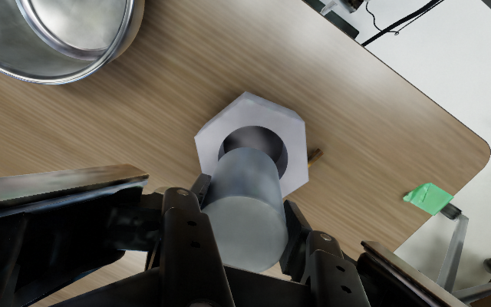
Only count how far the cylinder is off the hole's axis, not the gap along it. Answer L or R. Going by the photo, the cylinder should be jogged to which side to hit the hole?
R
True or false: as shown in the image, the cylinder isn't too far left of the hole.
False
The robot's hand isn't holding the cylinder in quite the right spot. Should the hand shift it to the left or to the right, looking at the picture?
It should shift it to the right.
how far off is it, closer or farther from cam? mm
farther, 11 mm
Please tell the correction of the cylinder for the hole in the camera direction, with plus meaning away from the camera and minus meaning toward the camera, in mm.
-11 mm
